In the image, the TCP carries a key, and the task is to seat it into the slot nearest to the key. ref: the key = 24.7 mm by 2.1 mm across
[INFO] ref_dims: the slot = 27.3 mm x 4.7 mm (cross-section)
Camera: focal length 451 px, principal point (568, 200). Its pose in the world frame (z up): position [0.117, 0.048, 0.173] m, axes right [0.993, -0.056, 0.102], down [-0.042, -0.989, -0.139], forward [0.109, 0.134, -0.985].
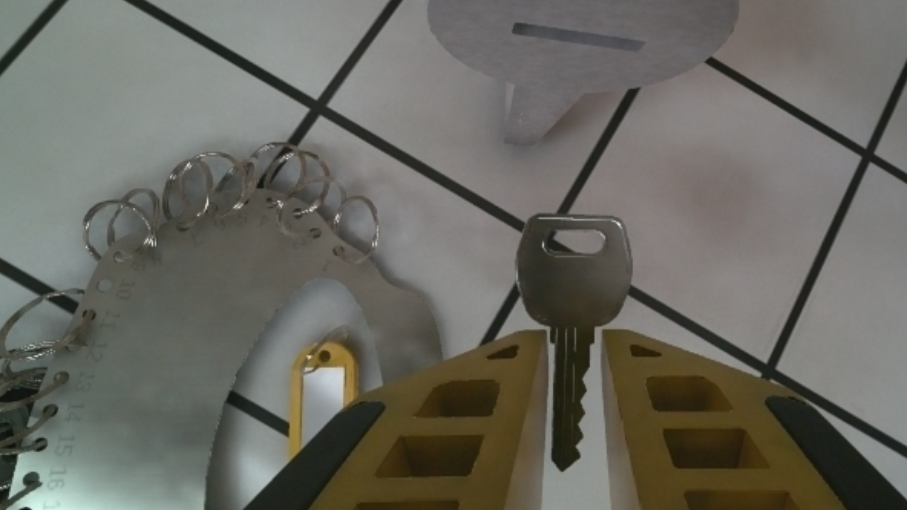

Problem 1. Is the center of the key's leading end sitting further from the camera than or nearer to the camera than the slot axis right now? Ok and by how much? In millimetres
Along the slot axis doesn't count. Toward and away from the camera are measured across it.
Further, 9 mm

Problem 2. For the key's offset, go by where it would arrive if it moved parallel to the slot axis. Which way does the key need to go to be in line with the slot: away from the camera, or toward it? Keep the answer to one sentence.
It needs to go toward the camera.

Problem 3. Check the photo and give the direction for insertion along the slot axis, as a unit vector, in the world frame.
[0.08, 1.00, 0.00]

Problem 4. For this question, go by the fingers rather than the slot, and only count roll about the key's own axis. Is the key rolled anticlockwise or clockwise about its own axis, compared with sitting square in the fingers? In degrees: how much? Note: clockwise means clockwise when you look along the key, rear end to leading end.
Clockwise, 6°

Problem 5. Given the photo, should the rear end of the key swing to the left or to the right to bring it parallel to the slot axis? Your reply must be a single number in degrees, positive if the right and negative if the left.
1

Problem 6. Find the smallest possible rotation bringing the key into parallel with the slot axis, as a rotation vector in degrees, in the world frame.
[-5, 0, 0]

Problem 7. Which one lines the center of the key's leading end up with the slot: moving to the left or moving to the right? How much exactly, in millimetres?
0 mm

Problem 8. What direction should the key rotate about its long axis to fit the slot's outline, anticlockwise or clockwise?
Clockwise

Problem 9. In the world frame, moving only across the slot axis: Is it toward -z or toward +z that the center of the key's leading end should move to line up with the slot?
+z

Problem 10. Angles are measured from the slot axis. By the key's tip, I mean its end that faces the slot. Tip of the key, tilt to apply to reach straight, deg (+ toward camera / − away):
-5°

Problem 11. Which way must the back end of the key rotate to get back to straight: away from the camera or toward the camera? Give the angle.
Toward the camera, 5°
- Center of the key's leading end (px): (575, 214)
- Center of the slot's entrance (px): (580, 37)
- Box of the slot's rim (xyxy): [511, 21, 647, 51]
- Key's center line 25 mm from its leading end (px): (572, 334)
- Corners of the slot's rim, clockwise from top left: (514, 21), (647, 41), (638, 51), (511, 33)
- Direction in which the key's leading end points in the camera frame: [0.03, -1.00, 0.06]
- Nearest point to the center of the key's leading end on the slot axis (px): (577, 209)
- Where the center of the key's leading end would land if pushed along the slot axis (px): (578, 57)
